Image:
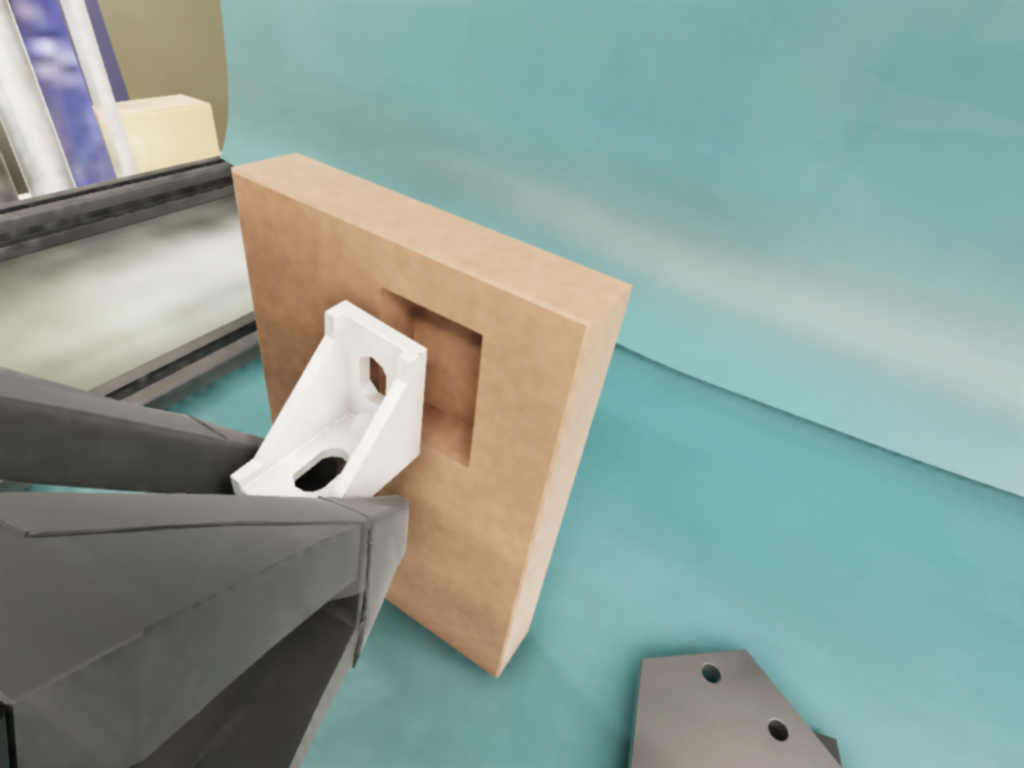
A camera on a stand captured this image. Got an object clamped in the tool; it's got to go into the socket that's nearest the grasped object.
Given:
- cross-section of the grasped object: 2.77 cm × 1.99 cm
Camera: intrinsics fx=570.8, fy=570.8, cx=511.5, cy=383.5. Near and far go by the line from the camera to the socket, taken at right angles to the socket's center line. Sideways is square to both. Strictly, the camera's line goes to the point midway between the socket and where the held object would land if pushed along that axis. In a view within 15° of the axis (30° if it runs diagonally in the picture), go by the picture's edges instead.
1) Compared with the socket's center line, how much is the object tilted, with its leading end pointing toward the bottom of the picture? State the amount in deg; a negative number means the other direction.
-2

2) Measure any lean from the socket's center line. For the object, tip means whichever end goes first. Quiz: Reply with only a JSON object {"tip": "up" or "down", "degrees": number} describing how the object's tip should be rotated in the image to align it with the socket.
{"tip": "down", "degrees": 2}
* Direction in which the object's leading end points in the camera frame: [0.53, -0.51, 0.68]

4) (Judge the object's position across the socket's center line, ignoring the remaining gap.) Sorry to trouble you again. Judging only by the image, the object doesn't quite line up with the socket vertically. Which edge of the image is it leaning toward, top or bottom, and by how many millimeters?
Top, 4.6 mm
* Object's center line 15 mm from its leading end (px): (322, 425)
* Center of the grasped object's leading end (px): (383, 381)
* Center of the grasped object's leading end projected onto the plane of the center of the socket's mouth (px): (394, 373)

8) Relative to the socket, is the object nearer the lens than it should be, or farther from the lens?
Farther

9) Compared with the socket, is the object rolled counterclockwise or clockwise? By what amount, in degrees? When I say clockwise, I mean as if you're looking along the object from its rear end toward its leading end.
5° clockwise

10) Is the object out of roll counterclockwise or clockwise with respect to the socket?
Clockwise
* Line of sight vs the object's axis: 57°
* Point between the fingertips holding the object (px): (355, 495)
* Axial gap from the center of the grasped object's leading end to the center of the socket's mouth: 3.1 mm
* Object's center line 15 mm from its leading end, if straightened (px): (322, 422)
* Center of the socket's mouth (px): (425, 381)
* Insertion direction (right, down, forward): [0.52, -0.47, 0.71]
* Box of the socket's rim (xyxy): [378, 285, 486, 468]

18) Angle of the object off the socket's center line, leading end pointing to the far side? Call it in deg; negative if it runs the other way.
-3

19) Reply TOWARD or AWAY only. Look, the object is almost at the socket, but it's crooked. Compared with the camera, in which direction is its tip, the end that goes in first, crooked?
TOWARD

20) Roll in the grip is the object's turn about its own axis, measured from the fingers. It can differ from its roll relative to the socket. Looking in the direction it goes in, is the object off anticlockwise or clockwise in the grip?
clockwise

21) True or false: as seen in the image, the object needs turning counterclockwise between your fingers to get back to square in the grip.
True
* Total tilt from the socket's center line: 3°
